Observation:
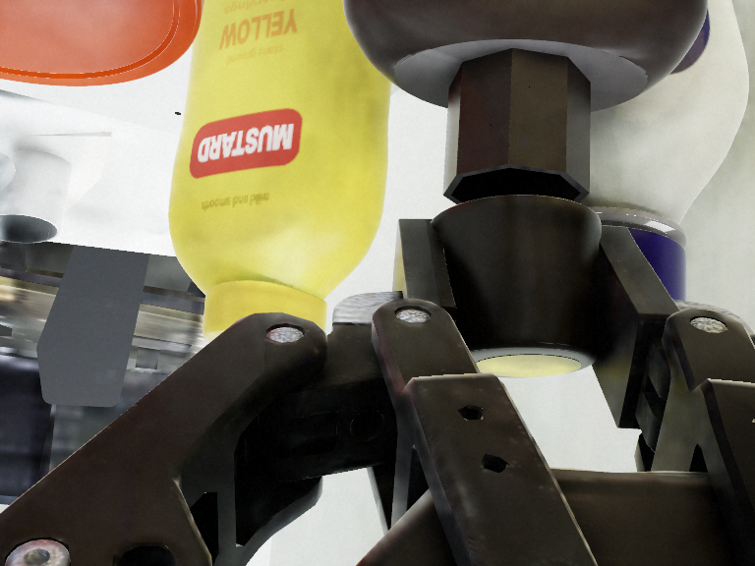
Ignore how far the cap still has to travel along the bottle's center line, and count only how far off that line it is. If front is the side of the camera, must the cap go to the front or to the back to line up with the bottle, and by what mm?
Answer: To the front, 6.5 mm.
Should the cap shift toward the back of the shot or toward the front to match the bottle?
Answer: Toward the front
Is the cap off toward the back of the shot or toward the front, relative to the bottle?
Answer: Toward the back
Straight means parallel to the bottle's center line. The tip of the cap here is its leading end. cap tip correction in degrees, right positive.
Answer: 3
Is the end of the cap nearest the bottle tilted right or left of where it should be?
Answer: left
